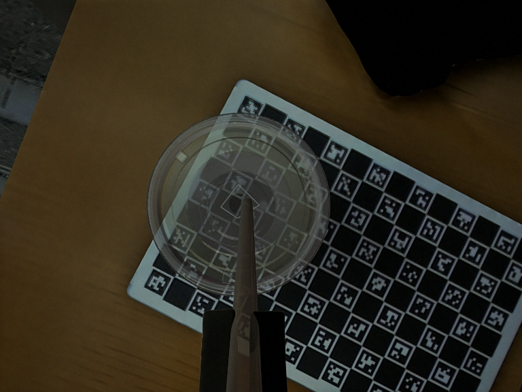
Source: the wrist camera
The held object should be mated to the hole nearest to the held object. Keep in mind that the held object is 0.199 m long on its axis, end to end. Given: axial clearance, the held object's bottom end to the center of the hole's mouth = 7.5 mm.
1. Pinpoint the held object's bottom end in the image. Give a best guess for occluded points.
[246, 202]
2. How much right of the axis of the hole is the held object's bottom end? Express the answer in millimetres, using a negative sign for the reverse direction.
3.4
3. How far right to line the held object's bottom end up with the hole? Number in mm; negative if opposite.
-3.4
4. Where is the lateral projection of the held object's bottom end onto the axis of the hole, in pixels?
[240, 201]
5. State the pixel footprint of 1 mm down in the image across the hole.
1.8
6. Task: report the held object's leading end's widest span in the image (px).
11 px
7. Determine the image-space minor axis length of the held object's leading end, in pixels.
11 px
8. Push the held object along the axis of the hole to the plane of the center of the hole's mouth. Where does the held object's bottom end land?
[247, 203]
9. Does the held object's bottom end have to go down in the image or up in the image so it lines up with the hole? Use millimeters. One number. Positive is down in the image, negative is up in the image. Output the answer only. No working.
-0.8
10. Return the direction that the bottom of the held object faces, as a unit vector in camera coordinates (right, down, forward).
[-0.03, -0.17, 0.99]
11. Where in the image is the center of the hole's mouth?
[240, 201]
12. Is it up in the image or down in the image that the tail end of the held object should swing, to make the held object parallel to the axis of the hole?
Up
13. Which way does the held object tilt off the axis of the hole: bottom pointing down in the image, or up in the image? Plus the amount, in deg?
Up, 11.9°
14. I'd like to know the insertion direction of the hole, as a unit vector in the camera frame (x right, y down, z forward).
[-0.03, 0.04, 1.00]
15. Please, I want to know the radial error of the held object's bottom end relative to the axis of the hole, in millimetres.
3.4 mm
